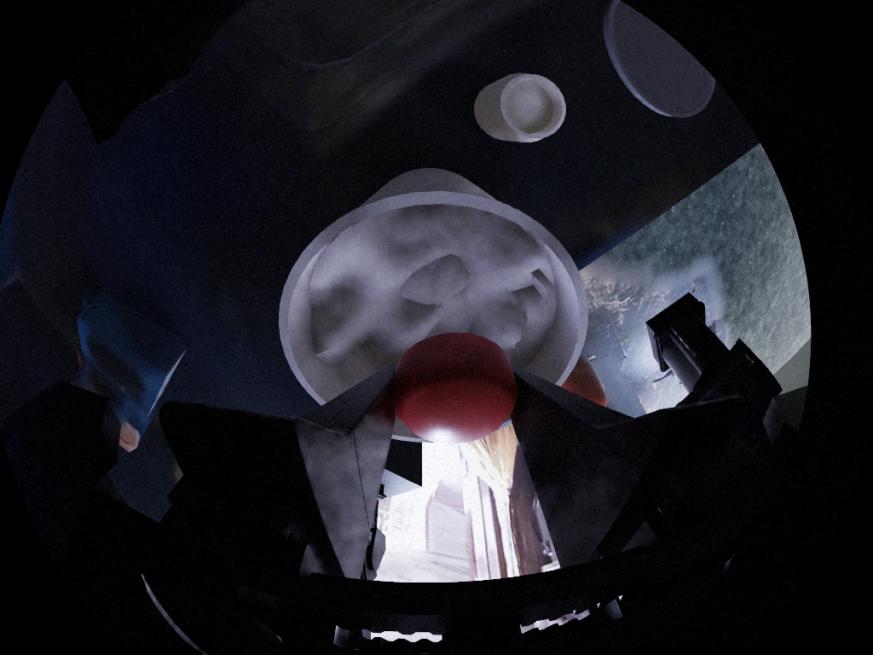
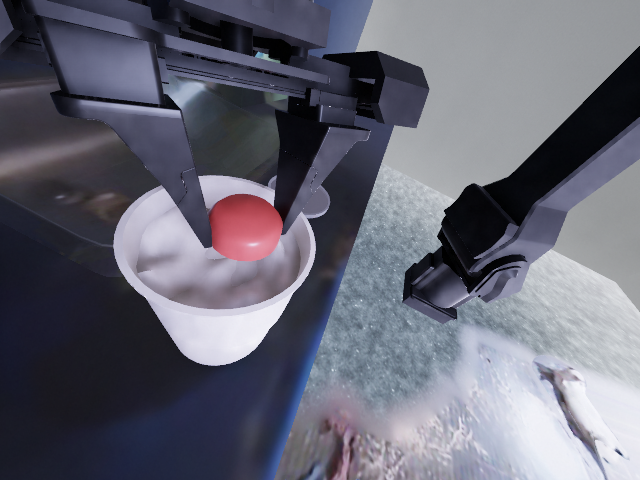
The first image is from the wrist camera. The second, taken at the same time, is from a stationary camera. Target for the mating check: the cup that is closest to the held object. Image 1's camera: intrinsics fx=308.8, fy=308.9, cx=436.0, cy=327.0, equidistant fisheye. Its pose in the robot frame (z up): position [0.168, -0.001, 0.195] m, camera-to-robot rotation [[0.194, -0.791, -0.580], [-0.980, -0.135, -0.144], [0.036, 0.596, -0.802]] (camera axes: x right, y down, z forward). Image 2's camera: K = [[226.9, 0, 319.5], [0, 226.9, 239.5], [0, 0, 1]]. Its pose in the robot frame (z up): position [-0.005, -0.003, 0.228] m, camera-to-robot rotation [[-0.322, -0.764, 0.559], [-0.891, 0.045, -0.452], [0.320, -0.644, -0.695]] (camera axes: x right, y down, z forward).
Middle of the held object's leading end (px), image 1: [453, 378]
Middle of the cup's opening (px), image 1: [435, 356]
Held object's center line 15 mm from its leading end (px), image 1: [456, 411]
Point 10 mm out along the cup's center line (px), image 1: [436, 376]
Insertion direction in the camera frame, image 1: [-0.04, -0.60, 0.80]
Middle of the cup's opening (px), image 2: [230, 229]
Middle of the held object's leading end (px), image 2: [245, 233]
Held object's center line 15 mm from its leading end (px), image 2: [247, 216]
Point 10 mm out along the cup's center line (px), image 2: [231, 218]
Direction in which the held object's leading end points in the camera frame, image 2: [-0.32, 0.63, 0.71]
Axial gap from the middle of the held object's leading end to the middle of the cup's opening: 3.6 mm
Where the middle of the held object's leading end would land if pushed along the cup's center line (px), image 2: [244, 237]
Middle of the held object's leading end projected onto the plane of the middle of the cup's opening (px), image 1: [452, 371]
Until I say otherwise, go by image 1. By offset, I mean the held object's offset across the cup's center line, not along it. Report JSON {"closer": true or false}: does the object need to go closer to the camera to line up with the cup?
{"closer": true}
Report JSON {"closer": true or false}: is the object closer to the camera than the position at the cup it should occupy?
{"closer": false}
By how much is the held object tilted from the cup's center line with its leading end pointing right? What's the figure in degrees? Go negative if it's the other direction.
1
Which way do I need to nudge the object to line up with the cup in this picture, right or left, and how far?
Left, 5.7 mm
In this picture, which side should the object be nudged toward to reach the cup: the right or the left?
It should be nudged toward the left.
